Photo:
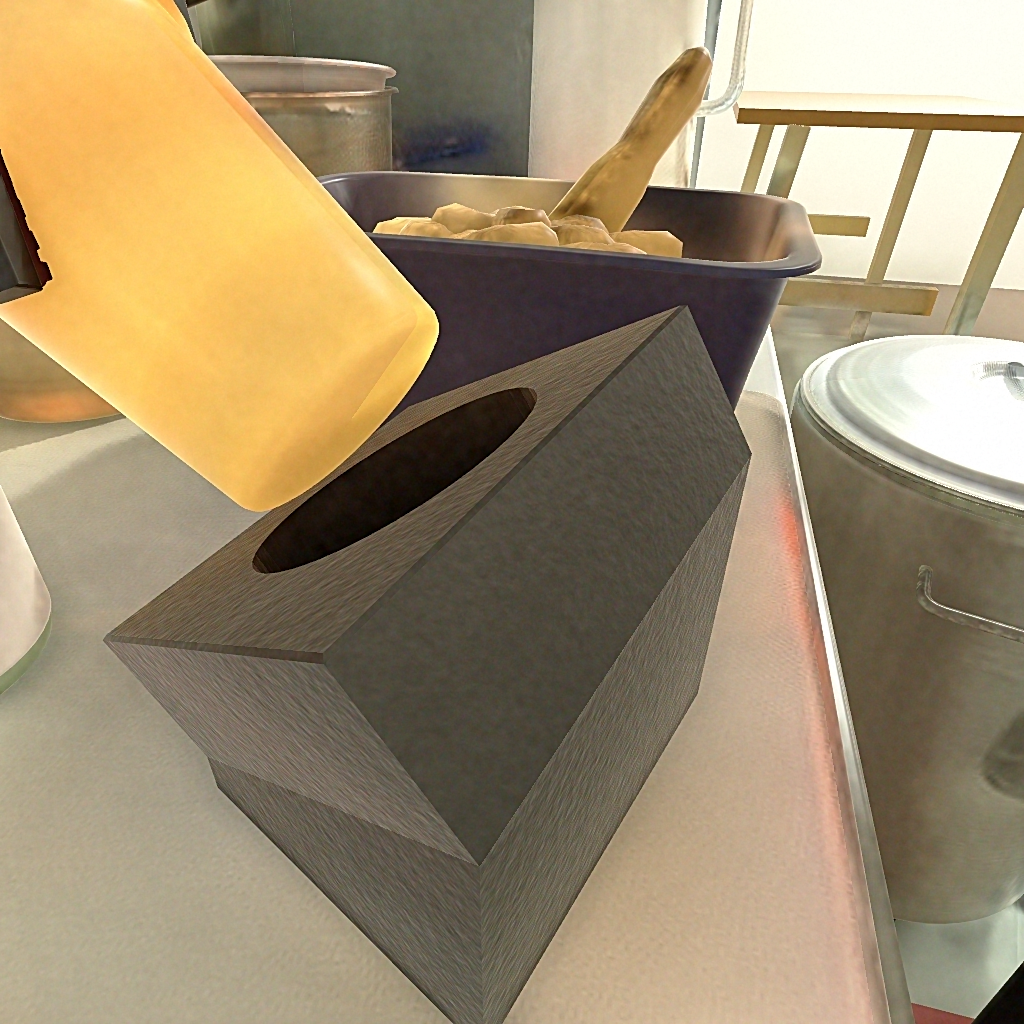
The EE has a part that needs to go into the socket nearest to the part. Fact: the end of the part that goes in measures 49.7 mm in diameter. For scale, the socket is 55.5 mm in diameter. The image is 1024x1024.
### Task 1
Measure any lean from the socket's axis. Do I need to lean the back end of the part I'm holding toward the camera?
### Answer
Yes.
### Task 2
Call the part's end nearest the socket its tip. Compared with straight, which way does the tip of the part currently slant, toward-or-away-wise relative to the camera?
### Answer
Toward the camera
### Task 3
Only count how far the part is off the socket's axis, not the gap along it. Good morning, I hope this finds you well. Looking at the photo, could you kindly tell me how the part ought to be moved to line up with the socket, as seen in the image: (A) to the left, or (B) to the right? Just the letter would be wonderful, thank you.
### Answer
B
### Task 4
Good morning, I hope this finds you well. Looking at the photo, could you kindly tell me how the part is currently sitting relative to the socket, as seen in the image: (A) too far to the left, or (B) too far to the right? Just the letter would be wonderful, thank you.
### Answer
A
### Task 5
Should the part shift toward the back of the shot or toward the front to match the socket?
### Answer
Toward the front
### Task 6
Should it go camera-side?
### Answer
Yes.
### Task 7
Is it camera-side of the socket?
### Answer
No.
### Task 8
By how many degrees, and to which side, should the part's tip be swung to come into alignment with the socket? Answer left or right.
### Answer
14 degrees, left
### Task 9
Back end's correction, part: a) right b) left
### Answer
a
